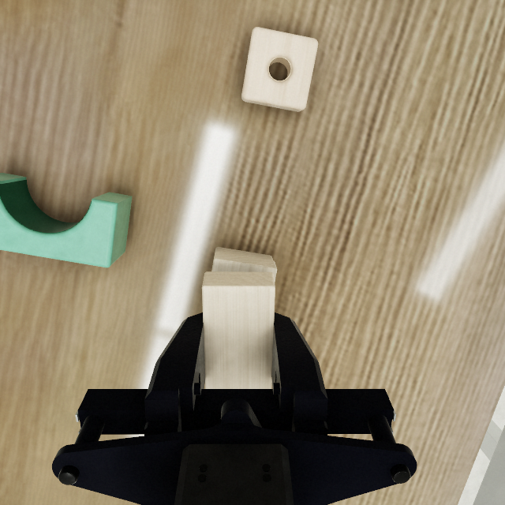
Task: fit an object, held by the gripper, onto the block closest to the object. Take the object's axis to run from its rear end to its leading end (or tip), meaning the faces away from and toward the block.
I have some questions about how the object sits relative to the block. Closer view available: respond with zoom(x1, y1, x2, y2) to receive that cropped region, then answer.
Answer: zoom(90, 210, 340, 460)
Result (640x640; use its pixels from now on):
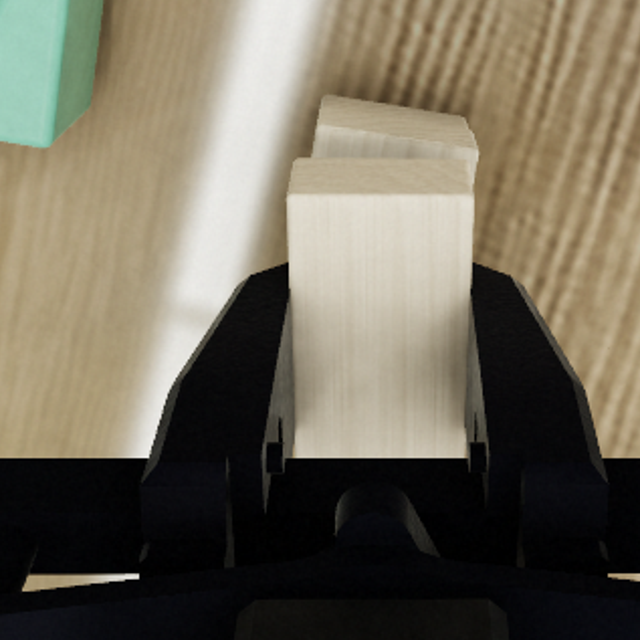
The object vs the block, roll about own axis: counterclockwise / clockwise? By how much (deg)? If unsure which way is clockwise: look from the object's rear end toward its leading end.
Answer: 9° counterclockwise
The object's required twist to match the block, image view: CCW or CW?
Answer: CW
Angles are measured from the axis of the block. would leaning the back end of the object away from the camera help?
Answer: no
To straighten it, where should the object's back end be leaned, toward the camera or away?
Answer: It should be leaned toward the camera.
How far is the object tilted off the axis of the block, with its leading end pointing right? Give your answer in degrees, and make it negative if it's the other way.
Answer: 1
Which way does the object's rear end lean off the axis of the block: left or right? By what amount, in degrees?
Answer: 1° left
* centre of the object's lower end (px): [381, 312]
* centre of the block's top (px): [371, 296]
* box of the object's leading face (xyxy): [293, 155, 469, 451]
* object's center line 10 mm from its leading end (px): [380, 346]
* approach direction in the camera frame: [-0.03, -0.24, 0.97]
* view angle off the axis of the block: 23°
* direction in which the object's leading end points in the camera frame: [-0.01, -0.39, 0.92]
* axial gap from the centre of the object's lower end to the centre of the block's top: 6 mm
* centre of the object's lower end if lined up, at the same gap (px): [371, 311]
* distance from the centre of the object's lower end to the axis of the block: 2 mm
